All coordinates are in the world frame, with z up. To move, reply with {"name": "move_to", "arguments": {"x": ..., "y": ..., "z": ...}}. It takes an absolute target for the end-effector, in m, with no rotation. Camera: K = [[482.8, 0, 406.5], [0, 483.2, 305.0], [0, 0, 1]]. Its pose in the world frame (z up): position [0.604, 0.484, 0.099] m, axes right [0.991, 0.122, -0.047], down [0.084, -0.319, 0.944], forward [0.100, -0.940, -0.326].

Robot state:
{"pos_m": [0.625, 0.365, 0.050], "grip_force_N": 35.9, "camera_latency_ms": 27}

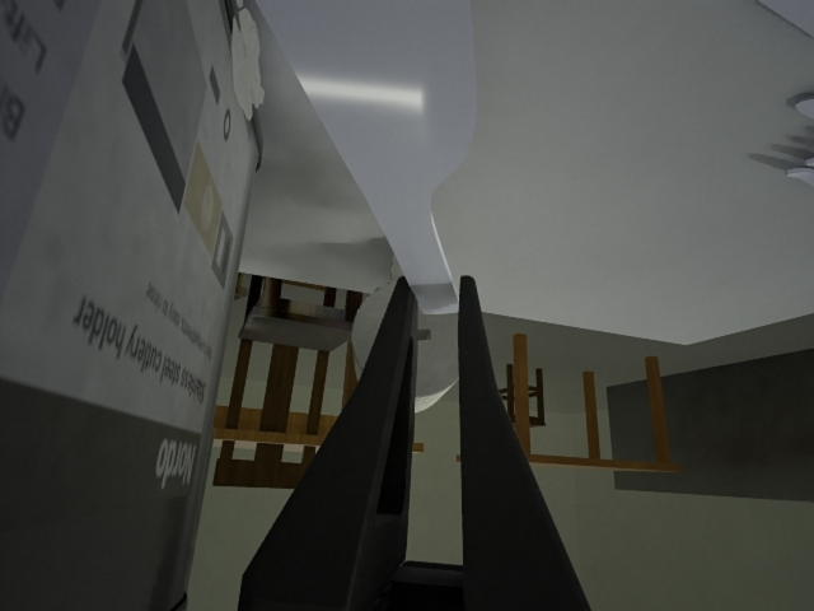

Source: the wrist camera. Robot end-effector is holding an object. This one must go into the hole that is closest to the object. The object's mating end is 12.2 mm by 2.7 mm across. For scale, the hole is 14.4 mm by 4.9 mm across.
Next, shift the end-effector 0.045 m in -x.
{"name": "move_to", "arguments": {"x": 0.580, "y": 0.365, "z": 0.050}}

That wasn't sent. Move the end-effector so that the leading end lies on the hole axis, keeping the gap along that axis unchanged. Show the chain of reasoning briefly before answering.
Now at [0.625, 0.365, 0.050]
Move by [-0.006, 0.000, -0.003]
x: 0.625 - 0.006 = 0.619
y: 0.365 + 0.000 = 0.365
z: 0.050 - 0.003 = 0.047
So: {"name": "move_to", "arguments": {"x": 0.619, "y": 0.365, "z": 0.047}}
